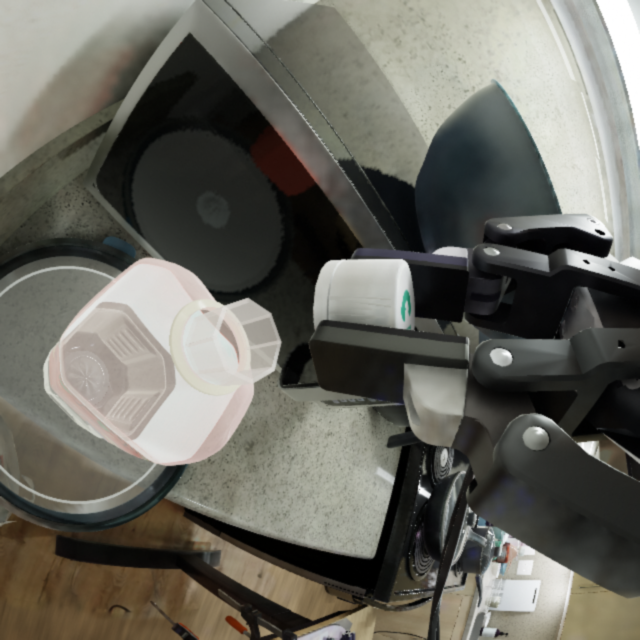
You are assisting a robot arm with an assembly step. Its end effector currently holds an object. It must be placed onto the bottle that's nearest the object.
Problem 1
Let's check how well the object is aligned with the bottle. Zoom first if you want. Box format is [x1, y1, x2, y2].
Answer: [110, 130, 390, 410]
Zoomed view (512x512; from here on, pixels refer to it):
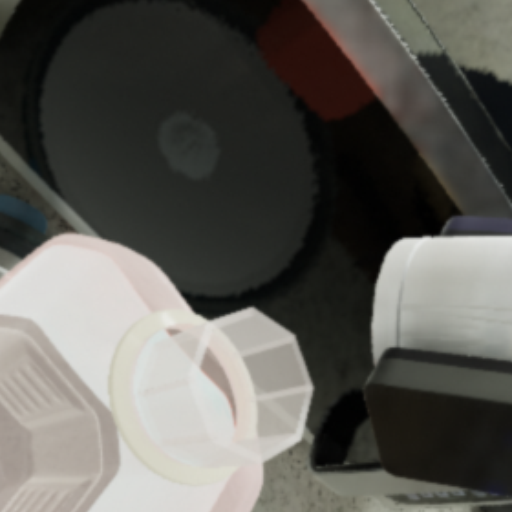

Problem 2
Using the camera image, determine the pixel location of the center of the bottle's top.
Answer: [255, 384]

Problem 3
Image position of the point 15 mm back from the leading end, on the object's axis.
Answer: [495, 335]

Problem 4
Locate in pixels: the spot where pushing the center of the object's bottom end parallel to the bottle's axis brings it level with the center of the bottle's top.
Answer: [339, 352]

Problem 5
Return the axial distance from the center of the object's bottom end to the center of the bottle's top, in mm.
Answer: 16 mm

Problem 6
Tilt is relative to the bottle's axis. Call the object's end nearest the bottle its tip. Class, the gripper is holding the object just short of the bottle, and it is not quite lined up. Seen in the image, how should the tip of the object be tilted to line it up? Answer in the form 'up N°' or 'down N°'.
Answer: down 12.6°

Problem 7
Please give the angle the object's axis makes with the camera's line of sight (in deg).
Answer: 65.7 degrees

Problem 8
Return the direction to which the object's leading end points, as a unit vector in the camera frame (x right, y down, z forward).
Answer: [-0.89, -0.01, 0.45]

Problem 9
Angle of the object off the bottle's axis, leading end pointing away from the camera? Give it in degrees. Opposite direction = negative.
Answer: -10.8

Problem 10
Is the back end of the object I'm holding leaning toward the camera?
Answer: No.

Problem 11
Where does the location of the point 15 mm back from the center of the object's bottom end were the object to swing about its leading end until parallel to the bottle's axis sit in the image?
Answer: [486, 315]

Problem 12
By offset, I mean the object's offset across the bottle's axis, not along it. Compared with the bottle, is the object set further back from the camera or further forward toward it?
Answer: Further back

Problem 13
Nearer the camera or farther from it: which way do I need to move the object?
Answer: Nearer the camera.

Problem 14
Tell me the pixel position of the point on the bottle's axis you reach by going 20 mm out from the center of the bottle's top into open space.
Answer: [346, 363]

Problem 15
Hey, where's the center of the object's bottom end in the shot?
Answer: [409, 334]

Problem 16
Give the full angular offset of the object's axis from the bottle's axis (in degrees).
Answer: 16.5 degrees
